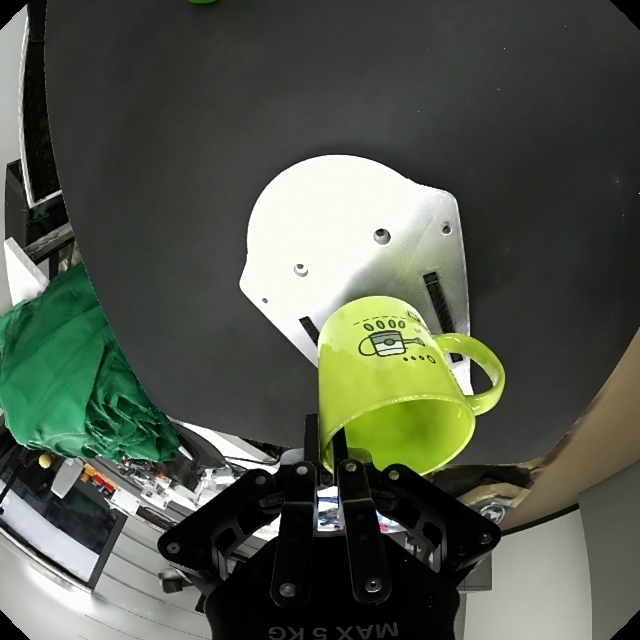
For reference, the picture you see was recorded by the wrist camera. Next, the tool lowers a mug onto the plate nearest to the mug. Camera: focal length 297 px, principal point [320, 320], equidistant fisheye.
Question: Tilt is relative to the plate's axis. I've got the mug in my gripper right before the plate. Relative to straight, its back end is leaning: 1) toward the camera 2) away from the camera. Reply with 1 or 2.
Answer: 1
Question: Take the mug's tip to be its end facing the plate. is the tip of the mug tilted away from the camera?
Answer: yes
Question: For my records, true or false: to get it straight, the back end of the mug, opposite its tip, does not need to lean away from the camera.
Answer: False
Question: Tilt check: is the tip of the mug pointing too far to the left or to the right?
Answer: left
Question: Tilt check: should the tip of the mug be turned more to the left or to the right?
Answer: right
